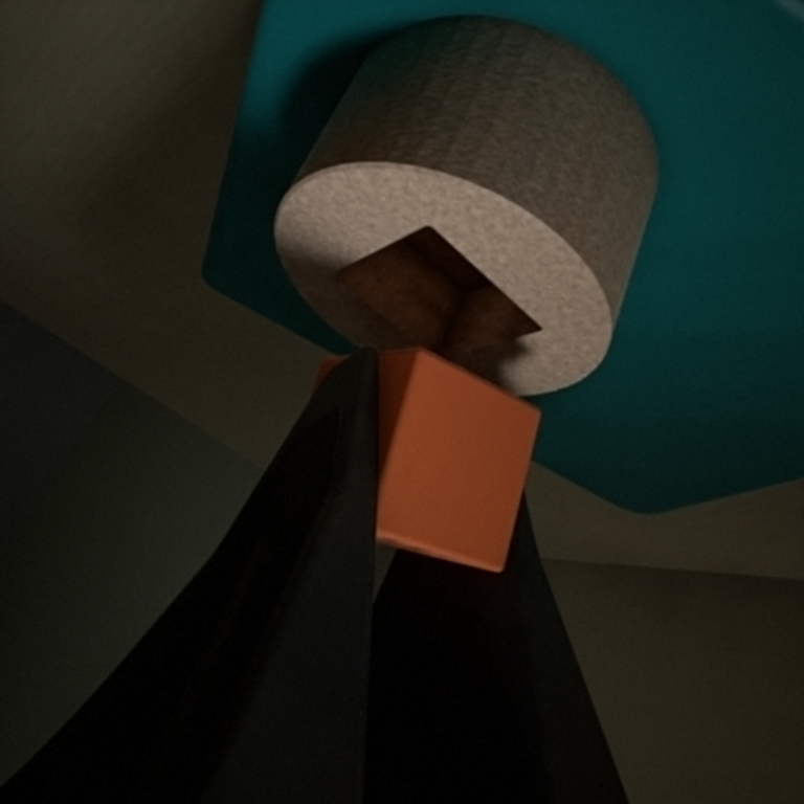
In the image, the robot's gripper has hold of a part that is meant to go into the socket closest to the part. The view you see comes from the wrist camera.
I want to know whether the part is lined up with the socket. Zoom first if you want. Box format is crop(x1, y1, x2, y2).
crop(150, 170, 600, 620)
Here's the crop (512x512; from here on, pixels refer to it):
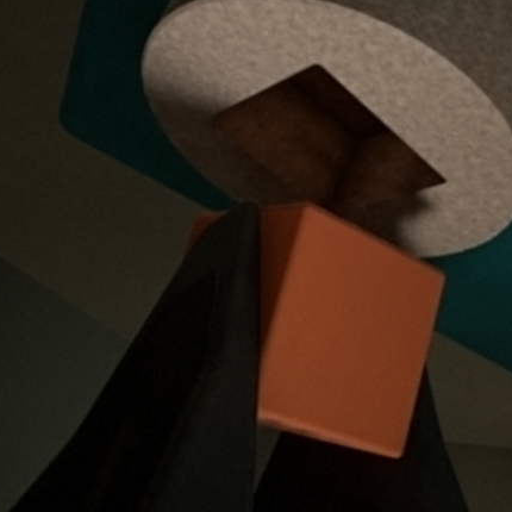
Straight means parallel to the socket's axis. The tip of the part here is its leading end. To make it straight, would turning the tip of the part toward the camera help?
No
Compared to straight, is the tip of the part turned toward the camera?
Yes
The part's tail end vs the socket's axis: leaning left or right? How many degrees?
7 degrees right
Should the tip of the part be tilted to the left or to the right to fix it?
The tip should be tilted to the right.
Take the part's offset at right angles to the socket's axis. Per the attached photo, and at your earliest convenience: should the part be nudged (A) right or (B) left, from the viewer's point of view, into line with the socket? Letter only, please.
B
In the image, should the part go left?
Yes
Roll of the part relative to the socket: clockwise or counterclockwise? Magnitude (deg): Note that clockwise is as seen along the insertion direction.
3 degrees clockwise
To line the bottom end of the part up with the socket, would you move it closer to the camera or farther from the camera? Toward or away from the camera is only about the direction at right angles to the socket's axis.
Closer
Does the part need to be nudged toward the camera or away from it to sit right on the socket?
Toward it
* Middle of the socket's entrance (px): (323, 149)
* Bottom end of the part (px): (318, 241)
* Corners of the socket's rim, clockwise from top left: (206, 118), (317, 61), (449, 182), (327, 216)
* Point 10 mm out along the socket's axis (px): (301, 197)
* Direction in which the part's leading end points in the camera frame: [0.27, -0.94, 0.21]
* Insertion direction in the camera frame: [0.36, -0.84, 0.41]
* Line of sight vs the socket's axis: 58 degrees
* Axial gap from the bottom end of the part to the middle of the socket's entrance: 15 mm
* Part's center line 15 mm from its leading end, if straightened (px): (284, 323)
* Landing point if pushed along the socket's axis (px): (350, 164)
